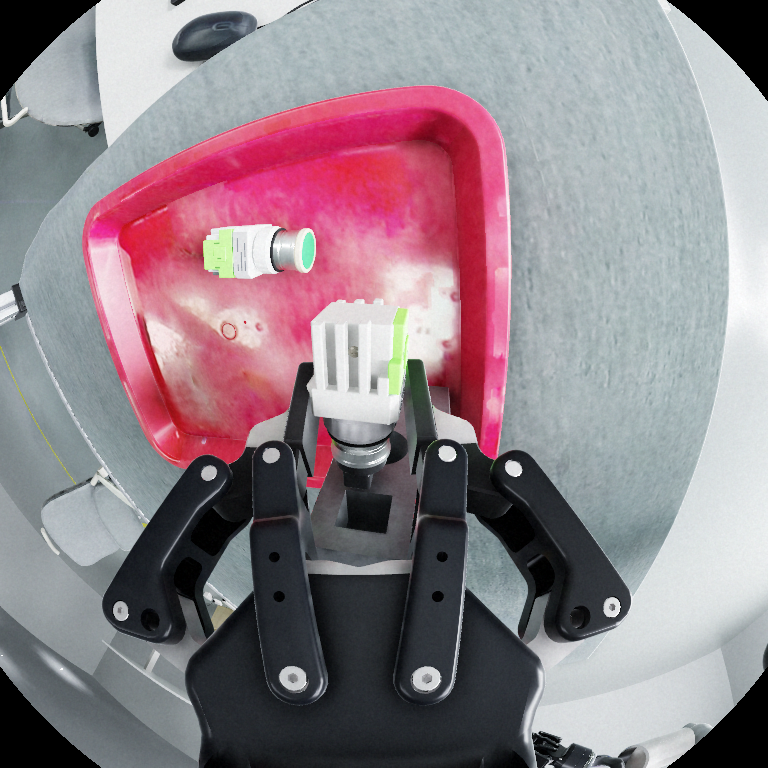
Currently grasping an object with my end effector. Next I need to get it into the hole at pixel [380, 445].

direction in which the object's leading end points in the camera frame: [-0.03, 0.87, 0.50]
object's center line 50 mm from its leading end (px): [359, 369]
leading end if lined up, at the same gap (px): [380, 441]
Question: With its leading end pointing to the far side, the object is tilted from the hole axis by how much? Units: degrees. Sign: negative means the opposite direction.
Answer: +1
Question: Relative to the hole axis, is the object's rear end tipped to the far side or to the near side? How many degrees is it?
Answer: near side, 1°
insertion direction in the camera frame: [-0.02, 0.88, 0.48]
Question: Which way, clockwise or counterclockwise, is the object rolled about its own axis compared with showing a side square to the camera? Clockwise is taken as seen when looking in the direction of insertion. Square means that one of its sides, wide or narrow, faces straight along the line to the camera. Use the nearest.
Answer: clockwise
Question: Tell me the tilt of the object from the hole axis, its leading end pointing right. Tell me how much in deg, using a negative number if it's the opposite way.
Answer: 0
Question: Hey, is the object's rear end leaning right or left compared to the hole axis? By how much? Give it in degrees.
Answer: 0°
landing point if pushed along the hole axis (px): [361, 475]
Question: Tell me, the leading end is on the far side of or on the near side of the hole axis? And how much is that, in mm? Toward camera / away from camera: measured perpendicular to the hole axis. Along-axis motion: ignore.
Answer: near side, 21.3 mm
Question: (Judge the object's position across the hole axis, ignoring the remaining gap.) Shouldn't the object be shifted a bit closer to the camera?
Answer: No
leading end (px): [361, 472]
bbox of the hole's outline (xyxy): [351, 428, 408, 464]
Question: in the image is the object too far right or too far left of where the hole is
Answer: too far left
